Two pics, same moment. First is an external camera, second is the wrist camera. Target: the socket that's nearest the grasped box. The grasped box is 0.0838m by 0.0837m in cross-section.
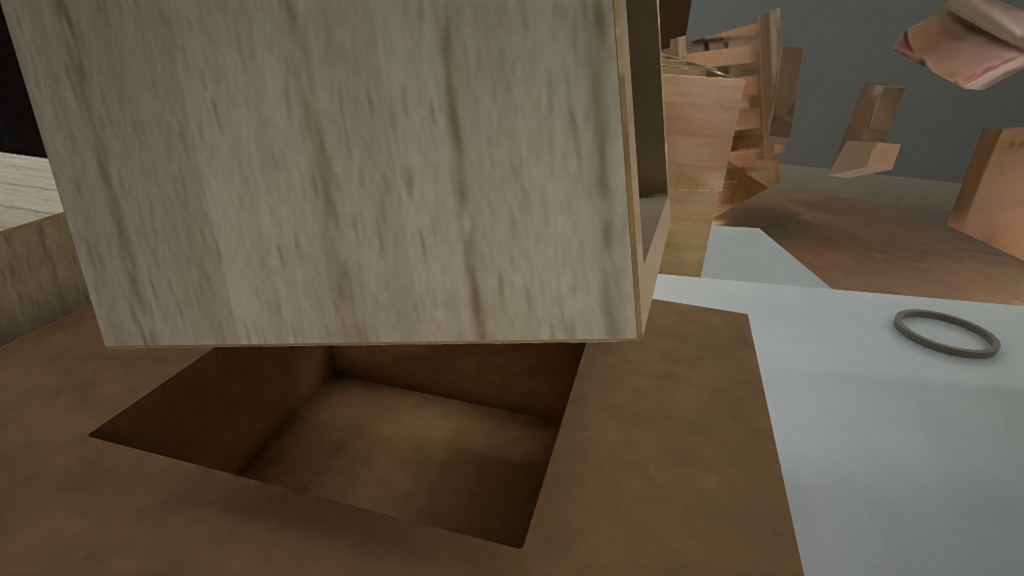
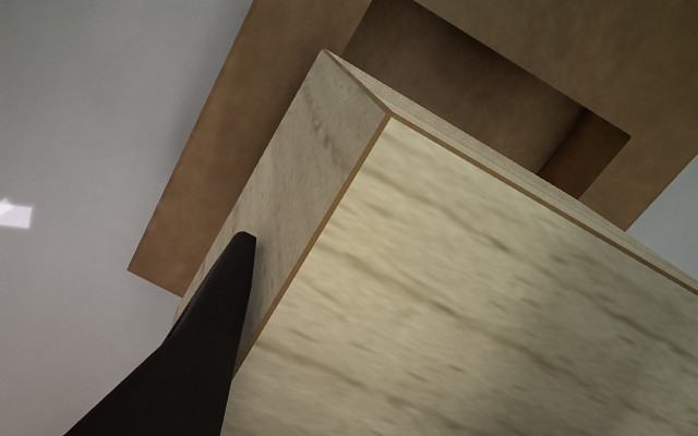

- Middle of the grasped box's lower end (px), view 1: x=448, y=272
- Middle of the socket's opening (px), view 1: x=392, y=363
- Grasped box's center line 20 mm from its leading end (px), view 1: x=433, y=172
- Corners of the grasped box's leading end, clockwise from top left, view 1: x=103, y=349, x=370, y=244, x=670, y=222, x=642, y=343
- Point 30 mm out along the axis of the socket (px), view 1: x=388, y=247
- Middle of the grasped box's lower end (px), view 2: x=376, y=255
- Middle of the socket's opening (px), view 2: x=429, y=179
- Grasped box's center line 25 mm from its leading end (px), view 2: x=394, y=296
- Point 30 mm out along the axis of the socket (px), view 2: x=432, y=224
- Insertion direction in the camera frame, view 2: [0.09, -0.46, 0.88]
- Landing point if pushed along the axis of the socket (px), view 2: x=380, y=207
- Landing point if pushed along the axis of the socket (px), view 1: x=446, y=395
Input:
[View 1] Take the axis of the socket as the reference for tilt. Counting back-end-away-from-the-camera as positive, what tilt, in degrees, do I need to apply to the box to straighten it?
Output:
-12 degrees
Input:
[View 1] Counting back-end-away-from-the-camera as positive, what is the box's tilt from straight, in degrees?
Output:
12 degrees
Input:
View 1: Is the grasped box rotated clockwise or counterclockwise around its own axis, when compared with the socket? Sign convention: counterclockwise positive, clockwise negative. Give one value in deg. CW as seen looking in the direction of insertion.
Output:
-1
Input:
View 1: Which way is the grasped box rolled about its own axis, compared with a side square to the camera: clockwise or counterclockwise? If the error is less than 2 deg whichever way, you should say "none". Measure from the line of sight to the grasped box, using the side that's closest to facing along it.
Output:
Clockwise
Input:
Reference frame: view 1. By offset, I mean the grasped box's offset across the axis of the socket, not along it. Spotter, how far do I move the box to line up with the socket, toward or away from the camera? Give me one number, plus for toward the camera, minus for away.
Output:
-13.9 mm
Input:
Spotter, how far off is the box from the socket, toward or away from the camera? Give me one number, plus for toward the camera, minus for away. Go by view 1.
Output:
+13.9 mm
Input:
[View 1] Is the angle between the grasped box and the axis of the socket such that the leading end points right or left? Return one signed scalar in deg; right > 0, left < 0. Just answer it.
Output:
8
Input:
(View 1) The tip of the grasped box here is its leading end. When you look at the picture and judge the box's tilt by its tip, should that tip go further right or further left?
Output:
The tip should go further left.
